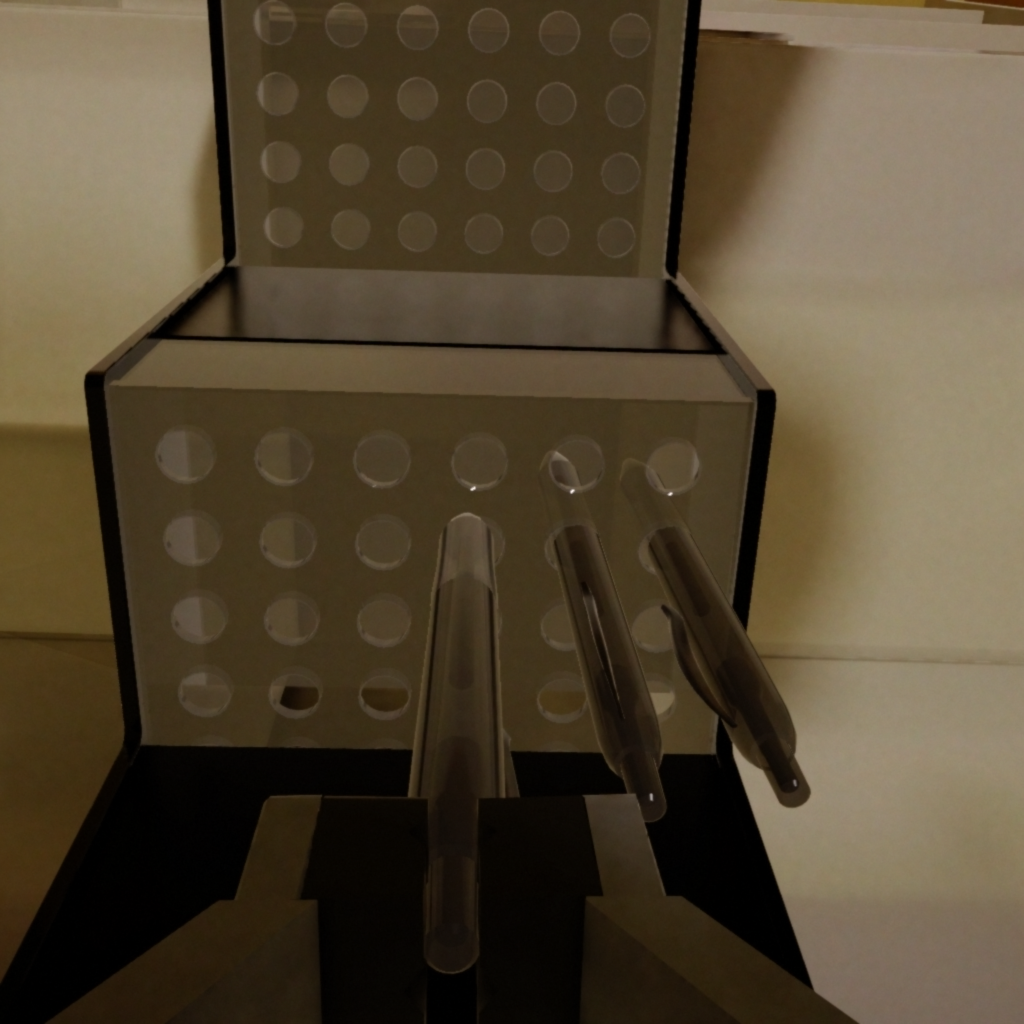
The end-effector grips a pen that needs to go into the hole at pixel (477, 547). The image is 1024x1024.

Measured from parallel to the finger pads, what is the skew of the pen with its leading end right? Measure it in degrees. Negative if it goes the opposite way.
1
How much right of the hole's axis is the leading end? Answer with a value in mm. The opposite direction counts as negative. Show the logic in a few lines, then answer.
Leading end at [467, 520], hole at [477, 547]
Gap along the axis ≈ 6.2 mm
Pushed straight in, it lands at [468, 508]
Its miss has a component of 11.1 px left
Scale that way ≈ 4.66 px/mm
Offset = 11.1 / 4.66 = 2.4 mm
Answer: -2.4
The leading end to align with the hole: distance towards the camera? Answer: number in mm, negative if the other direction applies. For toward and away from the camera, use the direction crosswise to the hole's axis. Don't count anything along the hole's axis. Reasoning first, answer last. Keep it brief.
Leading end at [467, 520], hole at [477, 547]
Gap along the axis ≈ 6.2 mm
Pushed straight in, it lands at [468, 508]
Its miss has a component of 38.6 px closer to the camera
Scale that way ≈ 4.24 px/mm
Offset = 38.6 / 4.24 = 9.1 mm
Answer: -9.1
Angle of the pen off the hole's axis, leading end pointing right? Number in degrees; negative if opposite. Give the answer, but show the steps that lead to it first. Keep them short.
Leading end at [467, 520]
50 mm back along its center line: [464, 598]
If it were straight, that would be at [461, 643]
The difference has a component of 1.3 px right
At about 6.03 px/mm, that's 1.3 / 6.03 = 0.2 mm
Its rear end leans asin(0.2 / 50) = 0° that way
Answer: 0
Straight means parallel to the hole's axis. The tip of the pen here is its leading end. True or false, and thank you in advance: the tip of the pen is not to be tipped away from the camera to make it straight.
True
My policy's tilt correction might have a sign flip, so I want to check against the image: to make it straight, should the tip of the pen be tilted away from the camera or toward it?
The tip should be tilted toward the camera.
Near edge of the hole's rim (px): [478, 524]
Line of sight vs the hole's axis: 26°
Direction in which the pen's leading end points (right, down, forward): [-0.03, -0.25, 0.97]
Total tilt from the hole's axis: 9°
